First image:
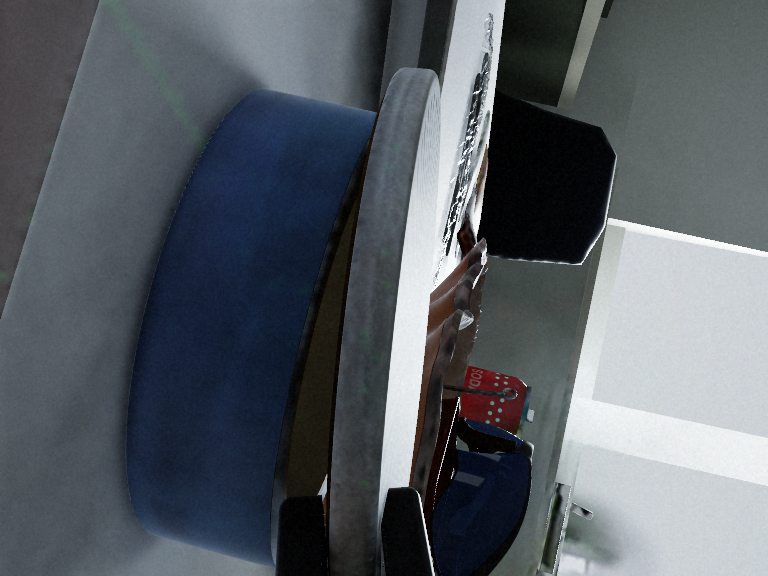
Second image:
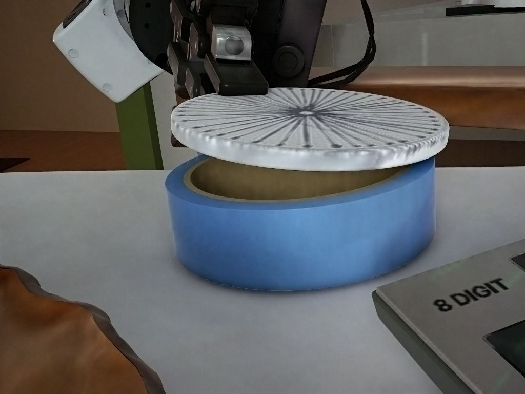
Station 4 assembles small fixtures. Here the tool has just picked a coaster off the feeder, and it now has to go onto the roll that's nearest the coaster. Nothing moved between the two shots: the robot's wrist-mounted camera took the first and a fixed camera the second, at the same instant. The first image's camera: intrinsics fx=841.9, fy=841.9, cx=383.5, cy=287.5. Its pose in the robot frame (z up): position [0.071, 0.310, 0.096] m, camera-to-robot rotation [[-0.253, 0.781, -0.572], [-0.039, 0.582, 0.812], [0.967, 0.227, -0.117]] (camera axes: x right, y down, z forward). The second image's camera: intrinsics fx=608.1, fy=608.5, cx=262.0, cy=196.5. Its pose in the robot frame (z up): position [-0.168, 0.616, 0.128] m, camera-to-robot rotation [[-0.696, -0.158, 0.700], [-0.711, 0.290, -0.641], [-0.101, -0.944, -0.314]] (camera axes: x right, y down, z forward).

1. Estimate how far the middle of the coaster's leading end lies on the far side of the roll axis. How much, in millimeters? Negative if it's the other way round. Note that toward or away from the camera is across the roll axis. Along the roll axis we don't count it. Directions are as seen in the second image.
+15.5
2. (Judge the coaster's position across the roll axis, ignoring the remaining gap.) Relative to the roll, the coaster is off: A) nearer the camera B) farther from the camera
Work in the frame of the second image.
B
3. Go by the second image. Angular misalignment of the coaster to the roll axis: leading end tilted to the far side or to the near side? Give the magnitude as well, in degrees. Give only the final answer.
Far side, 2°
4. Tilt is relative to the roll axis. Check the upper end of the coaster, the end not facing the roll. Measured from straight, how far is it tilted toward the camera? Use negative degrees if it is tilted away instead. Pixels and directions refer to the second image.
2°
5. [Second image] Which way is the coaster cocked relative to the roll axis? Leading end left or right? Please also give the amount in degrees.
Left, 7°
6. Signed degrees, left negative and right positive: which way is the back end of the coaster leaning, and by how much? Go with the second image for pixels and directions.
+7°
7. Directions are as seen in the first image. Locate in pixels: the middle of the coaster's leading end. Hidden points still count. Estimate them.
[373, 341]
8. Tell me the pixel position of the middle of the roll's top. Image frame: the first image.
[344, 341]
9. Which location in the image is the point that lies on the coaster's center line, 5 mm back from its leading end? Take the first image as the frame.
[399, 344]
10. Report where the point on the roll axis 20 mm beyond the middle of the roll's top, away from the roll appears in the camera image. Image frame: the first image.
[436, 363]
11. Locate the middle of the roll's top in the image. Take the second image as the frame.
[297, 164]
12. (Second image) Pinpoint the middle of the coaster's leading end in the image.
[307, 132]
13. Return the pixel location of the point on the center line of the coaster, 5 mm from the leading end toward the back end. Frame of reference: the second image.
[308, 119]
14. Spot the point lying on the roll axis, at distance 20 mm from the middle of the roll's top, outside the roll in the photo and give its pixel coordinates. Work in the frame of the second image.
[292, 109]
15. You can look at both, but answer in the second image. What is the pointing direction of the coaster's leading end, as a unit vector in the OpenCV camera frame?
[-0.02, 0.93, 0.35]
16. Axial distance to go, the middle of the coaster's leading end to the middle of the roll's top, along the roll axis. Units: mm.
7.9 mm
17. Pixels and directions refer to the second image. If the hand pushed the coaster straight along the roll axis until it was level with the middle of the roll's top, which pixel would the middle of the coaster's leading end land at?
[309, 152]
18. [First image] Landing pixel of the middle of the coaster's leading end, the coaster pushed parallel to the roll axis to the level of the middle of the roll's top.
[334, 331]
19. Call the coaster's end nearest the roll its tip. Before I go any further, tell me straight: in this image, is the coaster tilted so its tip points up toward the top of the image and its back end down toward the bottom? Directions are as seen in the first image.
No
